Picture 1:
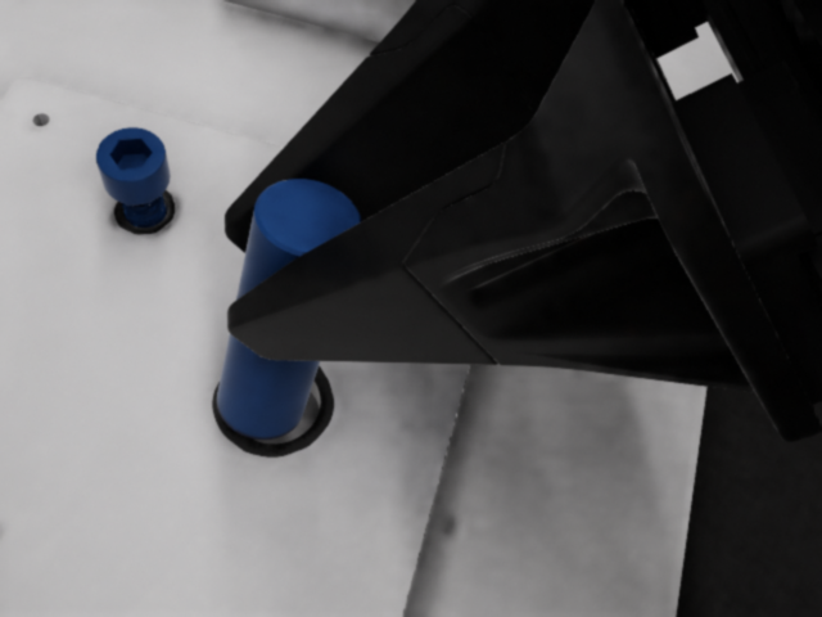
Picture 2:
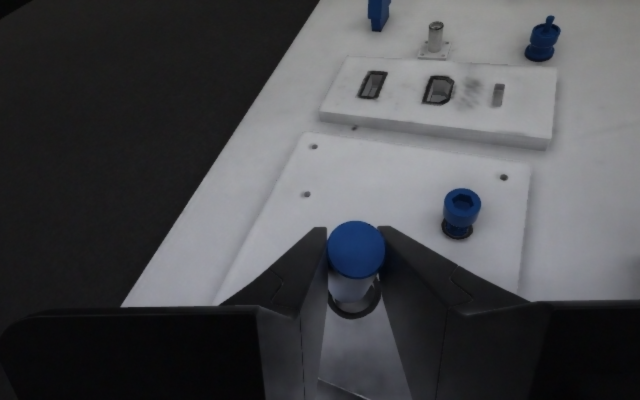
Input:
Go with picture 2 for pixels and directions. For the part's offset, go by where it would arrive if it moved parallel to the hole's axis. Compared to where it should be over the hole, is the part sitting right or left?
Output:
left

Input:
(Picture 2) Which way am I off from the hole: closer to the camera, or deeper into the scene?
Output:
Deeper into the scene.

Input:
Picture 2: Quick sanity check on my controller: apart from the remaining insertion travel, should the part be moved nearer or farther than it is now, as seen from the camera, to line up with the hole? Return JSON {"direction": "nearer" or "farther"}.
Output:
{"direction": "nearer"}

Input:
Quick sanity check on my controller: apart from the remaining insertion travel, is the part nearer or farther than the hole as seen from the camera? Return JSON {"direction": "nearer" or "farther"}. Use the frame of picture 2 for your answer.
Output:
{"direction": "farther"}

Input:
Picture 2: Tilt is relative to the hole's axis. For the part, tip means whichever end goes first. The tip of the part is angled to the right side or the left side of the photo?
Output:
It is angled to the left side.

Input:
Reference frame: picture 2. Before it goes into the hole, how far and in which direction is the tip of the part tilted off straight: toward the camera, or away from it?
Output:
13.5° away from the camera

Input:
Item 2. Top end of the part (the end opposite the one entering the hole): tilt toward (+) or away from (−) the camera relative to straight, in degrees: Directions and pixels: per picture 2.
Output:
13.5°

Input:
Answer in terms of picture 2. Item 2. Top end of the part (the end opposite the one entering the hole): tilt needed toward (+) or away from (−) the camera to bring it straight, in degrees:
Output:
-13.5°
